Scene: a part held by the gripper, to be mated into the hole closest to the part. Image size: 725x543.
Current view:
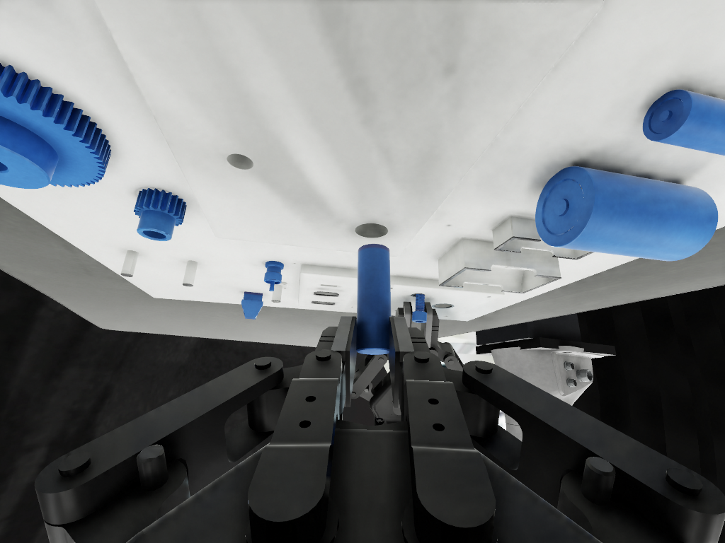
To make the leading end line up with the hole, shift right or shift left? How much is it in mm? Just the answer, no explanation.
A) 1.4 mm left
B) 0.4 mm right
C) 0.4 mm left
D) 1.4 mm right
A

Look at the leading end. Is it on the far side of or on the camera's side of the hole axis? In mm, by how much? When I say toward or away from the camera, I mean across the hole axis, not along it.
0.3 mm to the camera's side

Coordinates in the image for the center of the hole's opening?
[371, 231]

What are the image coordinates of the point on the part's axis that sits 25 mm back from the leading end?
[373, 297]

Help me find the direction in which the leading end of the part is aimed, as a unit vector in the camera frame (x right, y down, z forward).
[0.01, -0.93, 0.37]

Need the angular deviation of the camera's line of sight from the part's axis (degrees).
65

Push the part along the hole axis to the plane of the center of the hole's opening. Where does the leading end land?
[374, 230]

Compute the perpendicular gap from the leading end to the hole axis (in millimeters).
1.4
